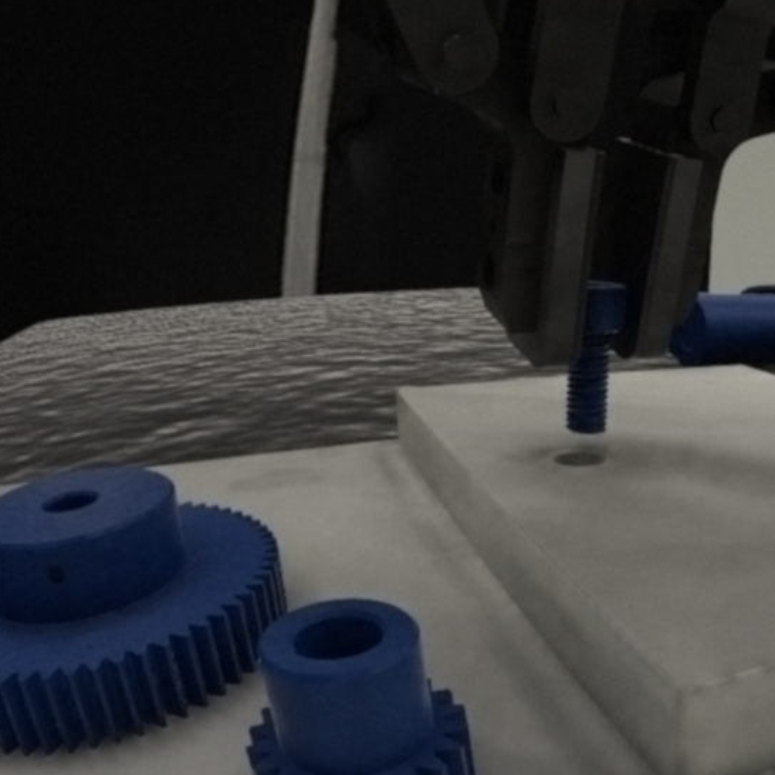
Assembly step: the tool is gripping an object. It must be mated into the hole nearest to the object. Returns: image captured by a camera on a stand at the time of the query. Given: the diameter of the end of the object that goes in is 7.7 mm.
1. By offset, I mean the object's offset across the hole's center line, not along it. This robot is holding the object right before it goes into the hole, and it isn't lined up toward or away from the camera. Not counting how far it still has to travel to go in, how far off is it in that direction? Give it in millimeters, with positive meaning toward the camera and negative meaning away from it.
-7 mm

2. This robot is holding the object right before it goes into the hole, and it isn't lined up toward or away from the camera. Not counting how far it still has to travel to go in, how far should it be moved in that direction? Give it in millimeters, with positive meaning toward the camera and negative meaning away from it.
+7 mm

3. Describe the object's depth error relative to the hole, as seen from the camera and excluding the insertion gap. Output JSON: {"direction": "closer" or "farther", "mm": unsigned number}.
{"direction": "farther", "mm": 7}

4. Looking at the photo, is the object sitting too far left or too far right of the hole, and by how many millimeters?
Too far right, 1 mm

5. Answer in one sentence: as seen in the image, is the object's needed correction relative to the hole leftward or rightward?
Its needed correction is leftward.
